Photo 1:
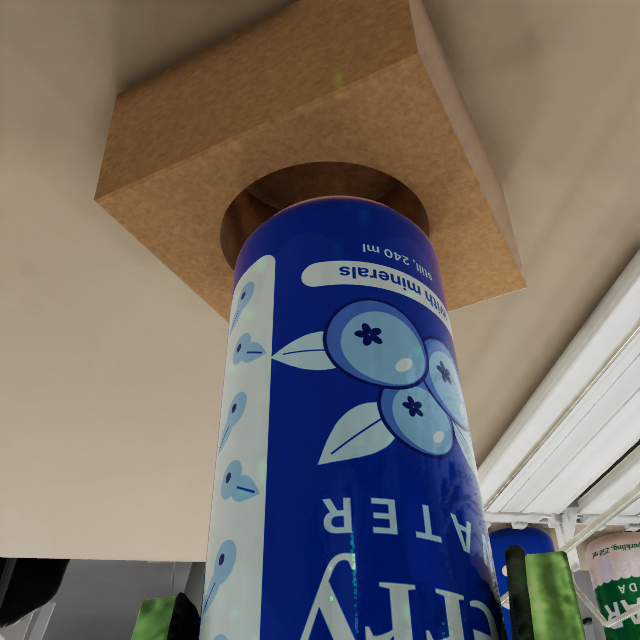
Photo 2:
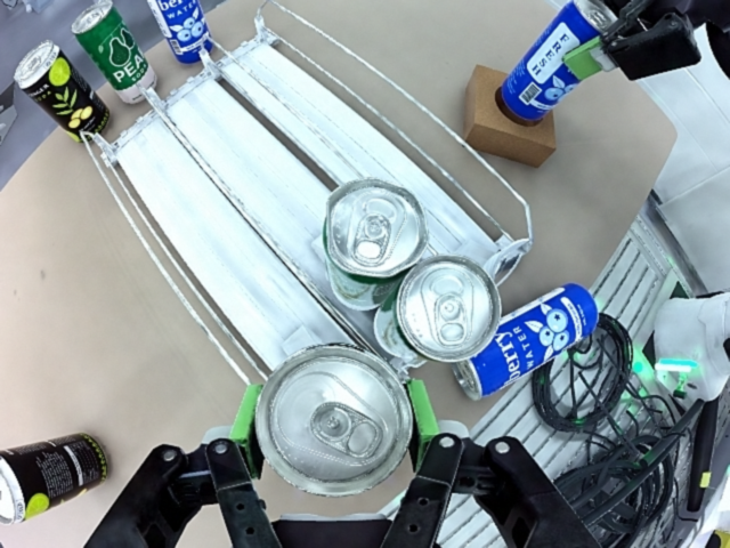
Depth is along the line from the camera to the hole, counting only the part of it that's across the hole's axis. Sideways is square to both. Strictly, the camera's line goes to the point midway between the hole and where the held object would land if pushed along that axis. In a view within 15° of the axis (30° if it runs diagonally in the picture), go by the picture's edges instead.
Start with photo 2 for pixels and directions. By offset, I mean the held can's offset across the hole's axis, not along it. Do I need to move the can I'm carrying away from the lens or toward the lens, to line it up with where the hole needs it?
I need to move it away from the lens.
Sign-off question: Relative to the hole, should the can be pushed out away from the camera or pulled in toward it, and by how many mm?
Out away from the camera, 2.6 mm
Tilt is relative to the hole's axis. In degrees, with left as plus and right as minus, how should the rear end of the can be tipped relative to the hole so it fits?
+6°
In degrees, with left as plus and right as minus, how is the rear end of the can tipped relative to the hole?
-6°
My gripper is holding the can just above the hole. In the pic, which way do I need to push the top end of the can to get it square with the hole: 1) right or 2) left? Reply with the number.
2
